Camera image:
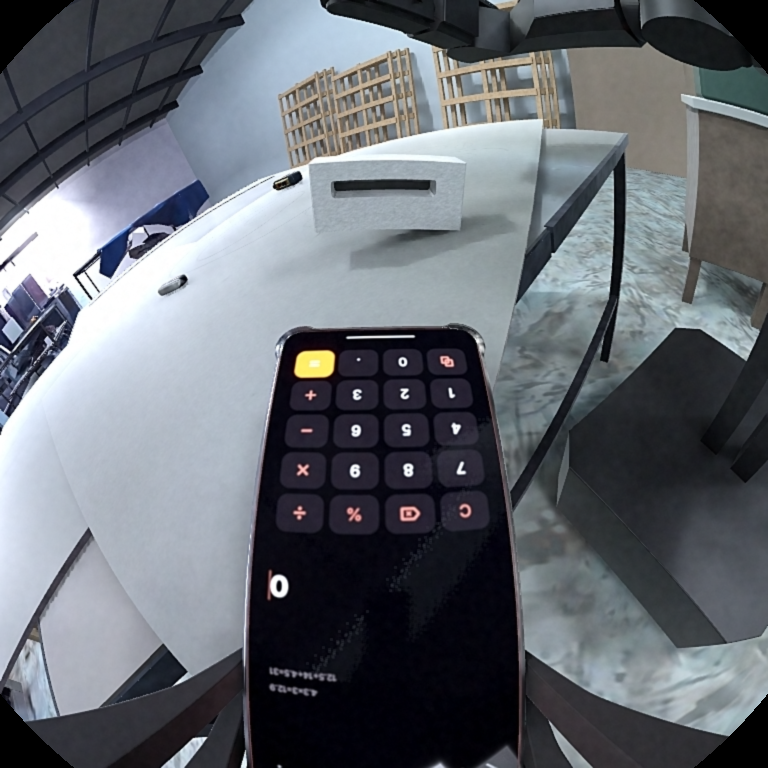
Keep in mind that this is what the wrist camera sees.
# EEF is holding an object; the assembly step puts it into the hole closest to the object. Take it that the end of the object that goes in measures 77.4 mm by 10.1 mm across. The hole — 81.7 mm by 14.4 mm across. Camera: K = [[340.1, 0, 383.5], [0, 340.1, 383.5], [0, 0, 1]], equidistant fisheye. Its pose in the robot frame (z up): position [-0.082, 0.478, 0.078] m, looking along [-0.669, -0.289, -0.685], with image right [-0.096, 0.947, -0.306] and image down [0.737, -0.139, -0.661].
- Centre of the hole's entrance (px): (383, 188)
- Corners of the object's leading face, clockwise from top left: (291, 324), (468, 321), (463, 338), (296, 341)
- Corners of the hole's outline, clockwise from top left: (330, 181), (436, 180), (435, 197), (331, 198)
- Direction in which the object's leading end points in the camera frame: [-0.01, -0.83, 0.55]
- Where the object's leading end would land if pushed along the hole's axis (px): (371, 210)
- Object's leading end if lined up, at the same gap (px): (406, 286)
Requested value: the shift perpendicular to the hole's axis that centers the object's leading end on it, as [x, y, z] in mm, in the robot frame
[-2.3, 14.9, 15.1]
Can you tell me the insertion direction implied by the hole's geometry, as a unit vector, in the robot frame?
[-0.99, -0.15, 0.00]
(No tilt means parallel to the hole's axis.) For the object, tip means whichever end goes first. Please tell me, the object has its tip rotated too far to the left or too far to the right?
Too far to the right.
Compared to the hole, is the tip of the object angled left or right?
Right.
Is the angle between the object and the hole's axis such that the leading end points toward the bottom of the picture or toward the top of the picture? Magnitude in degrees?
11.4 degrees up
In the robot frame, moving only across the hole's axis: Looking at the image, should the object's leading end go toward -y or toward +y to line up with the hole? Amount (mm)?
15 mm +y
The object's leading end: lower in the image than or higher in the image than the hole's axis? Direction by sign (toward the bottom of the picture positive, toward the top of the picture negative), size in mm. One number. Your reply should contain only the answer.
19
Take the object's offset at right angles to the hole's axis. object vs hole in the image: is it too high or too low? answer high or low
low
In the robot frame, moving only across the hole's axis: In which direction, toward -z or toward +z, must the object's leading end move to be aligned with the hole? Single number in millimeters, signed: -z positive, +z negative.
-15
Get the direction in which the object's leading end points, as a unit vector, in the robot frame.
[-0.98, -0.06, 0.18]
